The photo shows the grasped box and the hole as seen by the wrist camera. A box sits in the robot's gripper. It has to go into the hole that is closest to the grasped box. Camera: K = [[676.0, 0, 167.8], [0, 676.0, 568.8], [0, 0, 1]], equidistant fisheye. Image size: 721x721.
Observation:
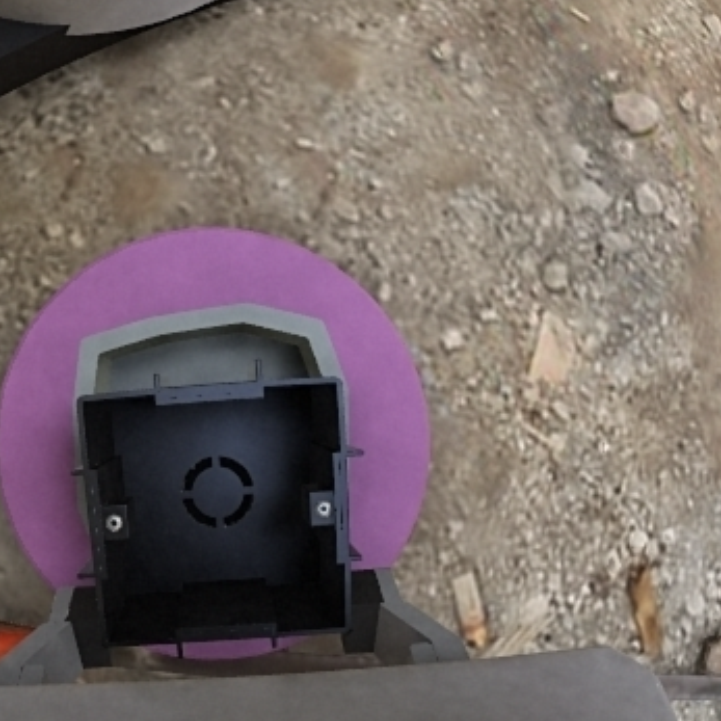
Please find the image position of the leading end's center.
(217, 491)

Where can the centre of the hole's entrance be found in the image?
(211, 447)

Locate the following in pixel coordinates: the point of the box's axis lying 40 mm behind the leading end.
(218, 512)

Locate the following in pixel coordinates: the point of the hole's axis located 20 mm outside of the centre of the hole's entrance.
(210, 451)

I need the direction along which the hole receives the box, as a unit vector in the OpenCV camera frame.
[0.08, -0.24, 0.97]

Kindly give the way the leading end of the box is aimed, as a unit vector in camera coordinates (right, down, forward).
[0.07, -0.24, 0.97]

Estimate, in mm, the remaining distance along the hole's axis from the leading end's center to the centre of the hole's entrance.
Unclear from nearly end-on: probably 0 to 15 mm. A look from the side would help.

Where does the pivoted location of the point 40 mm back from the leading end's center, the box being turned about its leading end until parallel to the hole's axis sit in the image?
(216, 511)

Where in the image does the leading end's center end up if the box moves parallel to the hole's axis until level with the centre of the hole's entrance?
(217, 491)

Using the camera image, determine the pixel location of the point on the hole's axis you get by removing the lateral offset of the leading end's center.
(211, 447)

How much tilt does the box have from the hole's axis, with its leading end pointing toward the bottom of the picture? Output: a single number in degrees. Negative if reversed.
0

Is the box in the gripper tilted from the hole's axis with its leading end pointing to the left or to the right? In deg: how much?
left, 1°

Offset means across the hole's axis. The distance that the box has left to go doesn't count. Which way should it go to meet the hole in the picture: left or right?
Left

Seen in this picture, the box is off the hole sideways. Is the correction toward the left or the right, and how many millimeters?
Toward the left, 2.2 mm

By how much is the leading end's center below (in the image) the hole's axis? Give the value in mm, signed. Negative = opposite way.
13.5

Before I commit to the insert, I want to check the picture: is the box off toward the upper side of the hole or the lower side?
It's off toward the lower side in the picture.
